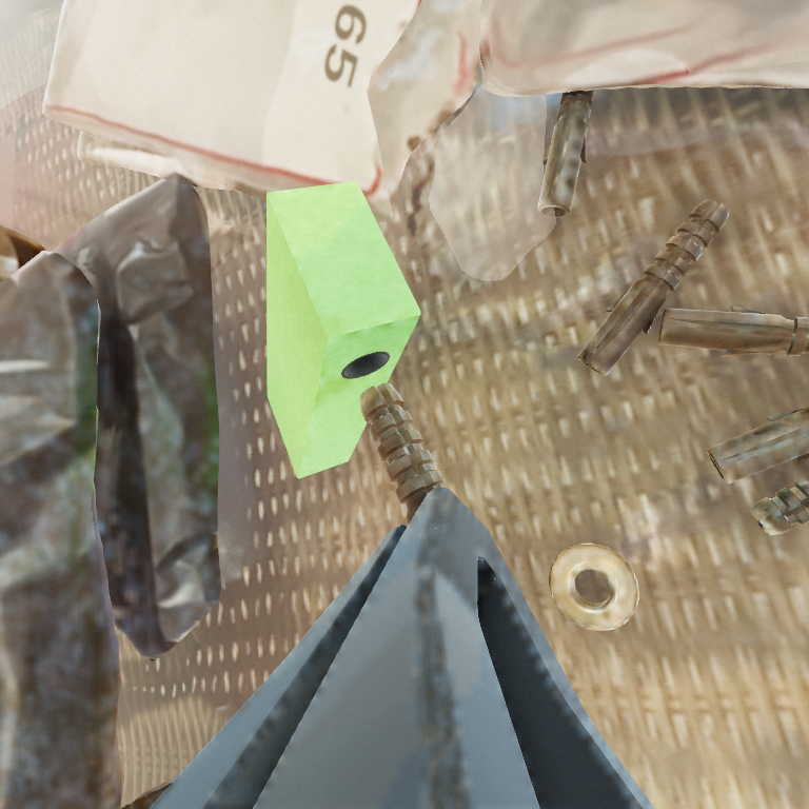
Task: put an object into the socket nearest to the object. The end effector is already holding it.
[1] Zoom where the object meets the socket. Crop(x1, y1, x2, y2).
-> crop(230, 260, 490, 520)
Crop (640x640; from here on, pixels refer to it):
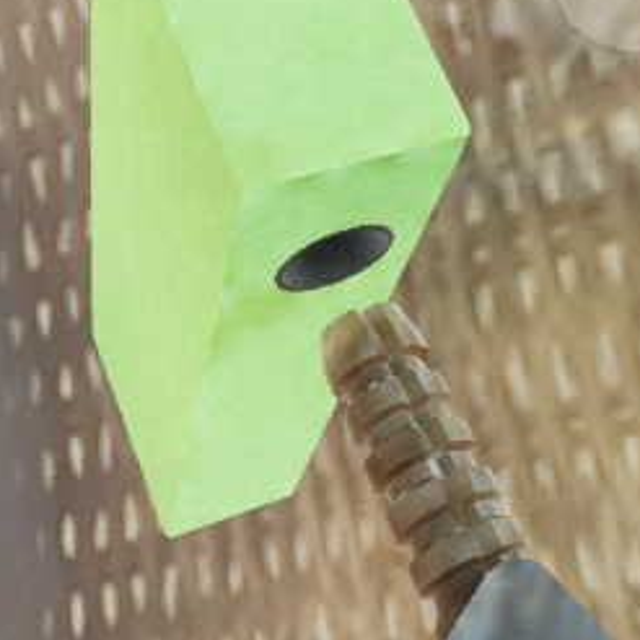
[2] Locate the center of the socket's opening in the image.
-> [335, 259]
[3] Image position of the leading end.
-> [357, 323]
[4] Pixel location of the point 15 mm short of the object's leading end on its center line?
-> [429, 475]
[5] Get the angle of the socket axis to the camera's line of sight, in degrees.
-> 68.1
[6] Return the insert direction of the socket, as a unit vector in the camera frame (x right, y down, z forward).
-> [-0.40, -0.88, 0.28]
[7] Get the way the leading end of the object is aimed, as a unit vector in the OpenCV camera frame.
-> [-0.41, -0.83, 0.37]
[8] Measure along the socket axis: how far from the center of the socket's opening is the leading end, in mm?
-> 7 mm
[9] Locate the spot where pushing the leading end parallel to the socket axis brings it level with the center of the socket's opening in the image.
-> [325, 249]
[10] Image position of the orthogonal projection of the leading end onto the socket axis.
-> [366, 331]
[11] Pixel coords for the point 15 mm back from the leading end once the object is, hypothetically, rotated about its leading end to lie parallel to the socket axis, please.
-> [426, 481]
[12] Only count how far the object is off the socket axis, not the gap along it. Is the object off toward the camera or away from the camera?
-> toward the camera
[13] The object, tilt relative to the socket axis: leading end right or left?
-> Left
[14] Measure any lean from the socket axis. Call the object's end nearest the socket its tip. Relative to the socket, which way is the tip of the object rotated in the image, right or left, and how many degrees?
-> Left, 1.6 degrees
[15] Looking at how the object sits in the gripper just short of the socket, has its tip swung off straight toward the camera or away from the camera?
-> Its tip has swung 5.6° away from the camera.
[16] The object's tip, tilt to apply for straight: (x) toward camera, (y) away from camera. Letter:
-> x
